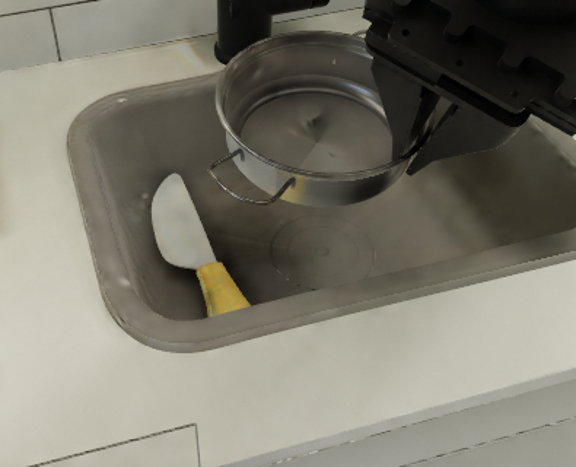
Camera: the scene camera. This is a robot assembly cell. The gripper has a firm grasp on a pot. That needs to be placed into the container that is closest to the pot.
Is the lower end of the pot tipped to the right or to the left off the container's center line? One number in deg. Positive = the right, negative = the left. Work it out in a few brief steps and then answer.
Lower end at (316, 144)
30 mm back along its center line: (324, 96)
If it were straight, that would be at (321, 92)
The difference has a component of 3.7 px to the right
At about 2.23 px/mm, that's 3.7 / 2.23 = 1.7 mm
Its tail end leans asin(1.7 / 30) = 3° that way, so its lower end points to the left
Answer: -3

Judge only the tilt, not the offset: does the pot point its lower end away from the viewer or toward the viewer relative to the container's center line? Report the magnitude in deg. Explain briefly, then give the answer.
Lower end at (316, 144)
30 mm back along its center line: (324, 96)
If it were straight, that would be at (321, 92)
The difference has a component of 3.5 px toward the viewer
At about 1.28 px/mm, that's 3.5 / 1.28 = 2.7 mm
Its tail end leans asin(2.7 / 30) = 5° that way, so its lower end points away from the viewer
Answer: 5° away

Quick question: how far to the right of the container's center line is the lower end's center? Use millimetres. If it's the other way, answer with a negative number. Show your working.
Lower end at (316, 144), container at (326, 153)
Gap along the axis ≈ 9.0 mm
Pushed straight in, it lands at (315, 158)
Its miss has a component of 10.1 px to the left
Scale that way ≈ 2.05 px/mm
Offset = 10.1 / 2.05 = 4.9 mm
Answer: -4.9

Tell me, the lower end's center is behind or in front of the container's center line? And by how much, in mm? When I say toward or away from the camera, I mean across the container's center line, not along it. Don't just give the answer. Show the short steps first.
Lower end at (316, 144), container at (326, 153)
Gap along the axis ≈ 9.0 mm
Pushed straight in, it lands at (315, 158)
Its miss has a component of 6.0 px toward the viewer
Scale that way ≈ 1.29 px/mm
Offset = 6.0 / 1.29 = 4.7 mm
Answer: 4.7 mm in front

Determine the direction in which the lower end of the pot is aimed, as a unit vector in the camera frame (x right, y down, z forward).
[0.00, 0.63, 0.78]

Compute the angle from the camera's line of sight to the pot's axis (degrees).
47

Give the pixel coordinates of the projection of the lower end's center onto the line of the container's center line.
(327, 139)
